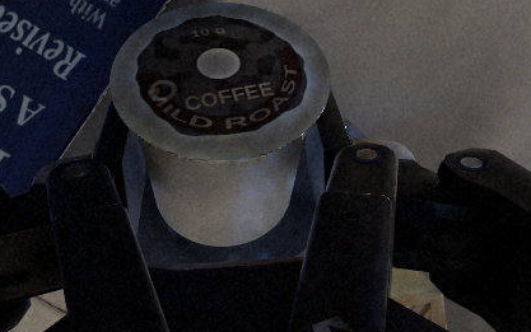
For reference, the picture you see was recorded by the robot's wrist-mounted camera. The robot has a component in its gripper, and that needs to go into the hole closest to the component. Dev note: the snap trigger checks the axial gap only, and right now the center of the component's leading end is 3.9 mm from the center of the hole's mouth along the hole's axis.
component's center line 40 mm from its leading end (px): [220, 89]

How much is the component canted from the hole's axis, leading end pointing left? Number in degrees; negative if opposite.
+4

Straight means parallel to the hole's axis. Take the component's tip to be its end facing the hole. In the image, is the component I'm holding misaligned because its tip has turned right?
No
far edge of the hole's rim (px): [237, 129]
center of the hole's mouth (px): [245, 195]
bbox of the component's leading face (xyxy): [155, 137, 290, 248]
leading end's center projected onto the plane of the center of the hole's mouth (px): [224, 197]

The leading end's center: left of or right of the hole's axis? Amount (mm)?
left, 6 mm
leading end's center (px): [223, 189]
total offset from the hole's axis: 6 mm
